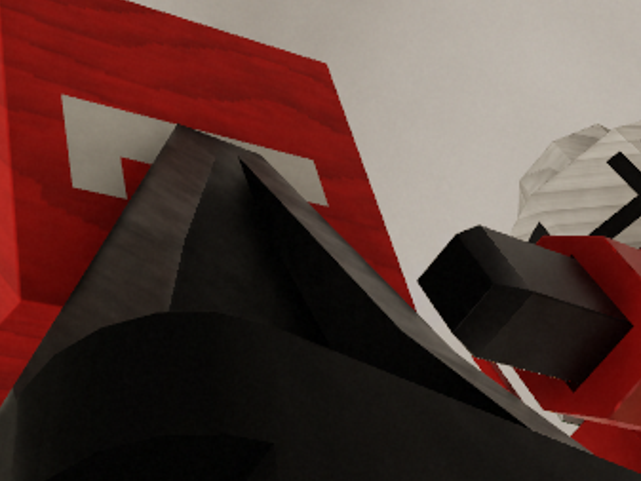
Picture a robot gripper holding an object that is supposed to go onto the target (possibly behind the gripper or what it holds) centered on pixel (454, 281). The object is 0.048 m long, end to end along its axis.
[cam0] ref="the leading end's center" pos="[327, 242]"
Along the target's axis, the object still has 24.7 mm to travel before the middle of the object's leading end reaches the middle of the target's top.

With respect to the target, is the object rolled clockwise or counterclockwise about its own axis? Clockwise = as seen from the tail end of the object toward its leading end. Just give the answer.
Clockwise
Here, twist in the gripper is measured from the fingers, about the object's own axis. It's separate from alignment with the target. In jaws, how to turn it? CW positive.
-12°
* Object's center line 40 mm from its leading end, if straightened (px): [58, 159]
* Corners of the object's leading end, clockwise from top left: [327, 62], [439, 369], [326, 454], [244, 147]
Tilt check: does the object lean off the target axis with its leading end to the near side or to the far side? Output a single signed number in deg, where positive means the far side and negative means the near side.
-6
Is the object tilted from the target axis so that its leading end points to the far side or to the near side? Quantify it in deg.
Near side, 6°
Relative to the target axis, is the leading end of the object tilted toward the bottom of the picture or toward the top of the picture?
Up
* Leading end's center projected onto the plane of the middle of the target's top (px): [454, 280]
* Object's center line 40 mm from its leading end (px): [31, 176]
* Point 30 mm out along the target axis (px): [297, 233]
